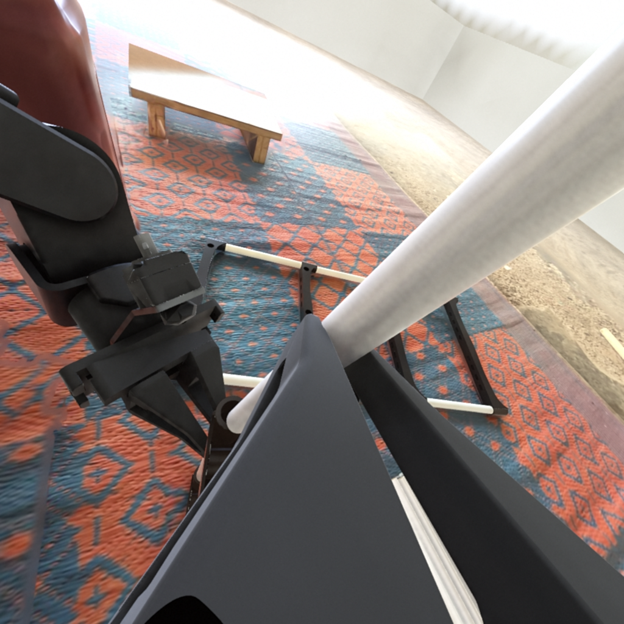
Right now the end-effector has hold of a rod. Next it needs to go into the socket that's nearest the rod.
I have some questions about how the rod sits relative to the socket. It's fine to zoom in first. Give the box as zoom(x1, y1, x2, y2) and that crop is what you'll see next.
zoom(200, 380, 300, 480)
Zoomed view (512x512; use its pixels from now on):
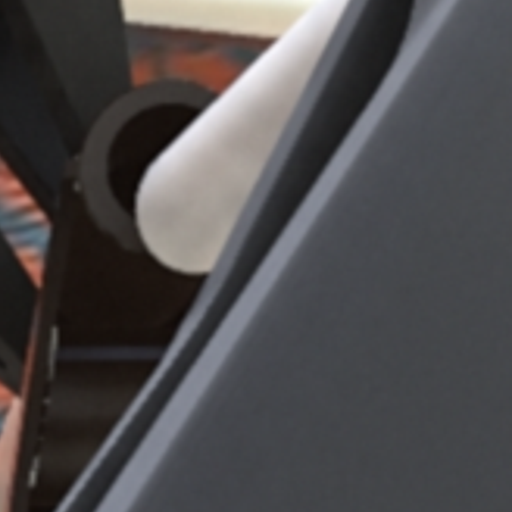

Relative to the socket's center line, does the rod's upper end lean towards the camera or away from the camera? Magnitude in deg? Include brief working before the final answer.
Bottom at (200, 205)
20 mm back along its center line: (252, 163)
If it were straight, that would be at (238, 136)
The difference has a component of 17.6 px towards the camera
At about 10.35 px/mm, that's 17.6 / 10.35 = 1.7 mm
Its upper end leans asin(1.7 / 20) = 5° that way, so its bottom points away from the camera
So: towards, 5°

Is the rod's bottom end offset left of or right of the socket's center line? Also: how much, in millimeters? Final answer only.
right, 5.0 mm

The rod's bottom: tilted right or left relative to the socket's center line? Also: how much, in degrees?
left, 7°

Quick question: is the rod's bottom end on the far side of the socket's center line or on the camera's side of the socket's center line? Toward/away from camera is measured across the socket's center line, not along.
camera's side
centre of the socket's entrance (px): (170, 163)
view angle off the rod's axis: 17°
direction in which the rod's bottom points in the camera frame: [-0.45, 0.49, 0.75]
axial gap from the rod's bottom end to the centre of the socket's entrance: 2.9 mm
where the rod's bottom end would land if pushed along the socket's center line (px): (195, 214)
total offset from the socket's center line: 6.2 mm
